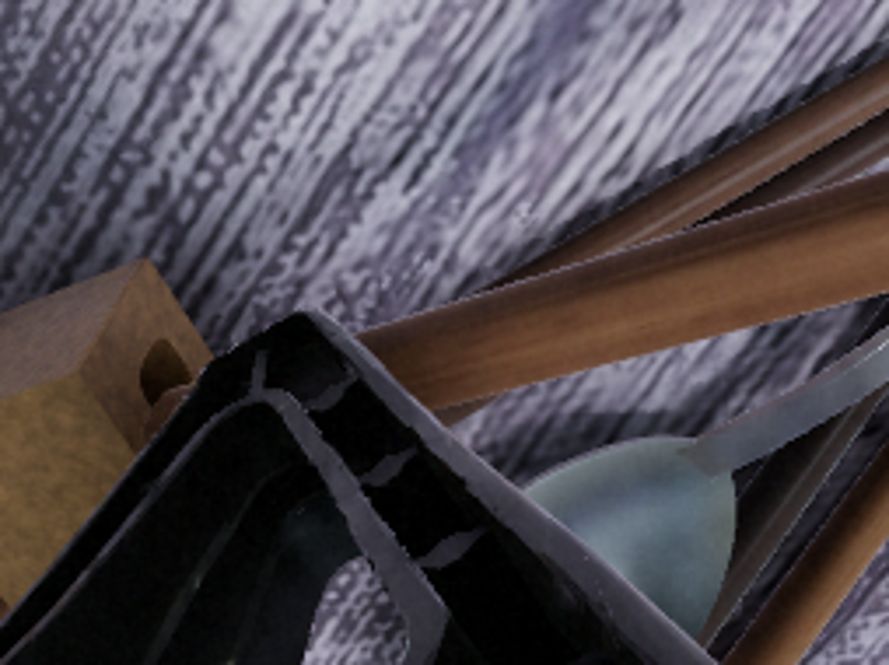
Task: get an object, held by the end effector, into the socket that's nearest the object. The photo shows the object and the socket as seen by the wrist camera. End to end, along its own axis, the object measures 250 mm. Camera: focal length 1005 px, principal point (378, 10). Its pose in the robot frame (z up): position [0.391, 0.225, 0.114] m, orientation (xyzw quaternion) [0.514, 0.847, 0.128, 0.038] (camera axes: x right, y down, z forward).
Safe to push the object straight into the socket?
No. Swing the object's tail end 7° away from the viewer, pivoting on its leading end. Shift the object 5.0 mm toward the top of the picture and 7.0 mm away from the viewer. Then guide it straight in.
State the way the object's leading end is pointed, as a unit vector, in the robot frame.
[0.80, -0.48, -0.36]
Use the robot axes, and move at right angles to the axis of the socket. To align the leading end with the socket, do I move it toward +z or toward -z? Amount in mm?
8.4 mm -z
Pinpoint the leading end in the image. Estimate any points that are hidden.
(167, 434)
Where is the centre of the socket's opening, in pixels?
(167, 382)
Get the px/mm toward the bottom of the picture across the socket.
9.4
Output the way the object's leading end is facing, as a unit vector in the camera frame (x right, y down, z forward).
[-0.82, 0.38, 0.42]
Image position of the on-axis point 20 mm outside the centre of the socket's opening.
(321, 329)
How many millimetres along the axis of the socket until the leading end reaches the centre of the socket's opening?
3.5 mm
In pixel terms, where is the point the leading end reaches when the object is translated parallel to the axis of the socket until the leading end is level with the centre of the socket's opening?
(140, 443)
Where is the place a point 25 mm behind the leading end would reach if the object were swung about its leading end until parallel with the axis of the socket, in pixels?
(381, 364)
